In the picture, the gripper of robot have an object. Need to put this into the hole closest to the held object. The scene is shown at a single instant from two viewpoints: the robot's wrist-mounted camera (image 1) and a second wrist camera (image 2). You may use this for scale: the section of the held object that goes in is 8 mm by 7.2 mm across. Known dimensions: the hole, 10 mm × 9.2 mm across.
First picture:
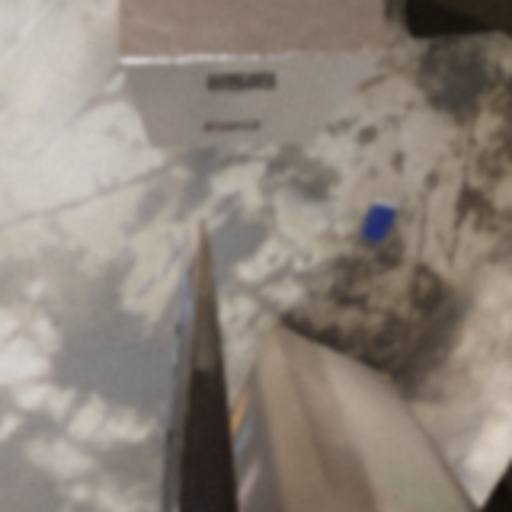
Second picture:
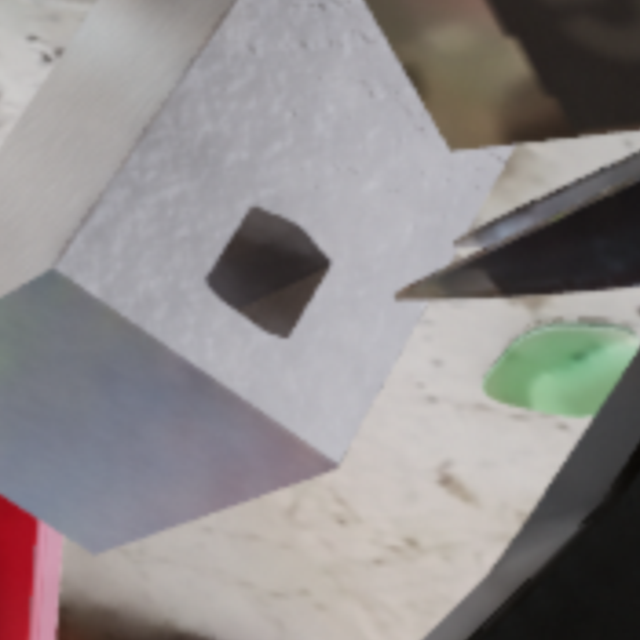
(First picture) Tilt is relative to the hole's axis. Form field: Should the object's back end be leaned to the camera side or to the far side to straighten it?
The back end should be leaned 8° to the far side.
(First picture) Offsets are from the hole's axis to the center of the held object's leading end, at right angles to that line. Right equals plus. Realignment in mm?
6.6 mm
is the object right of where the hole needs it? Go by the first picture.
no
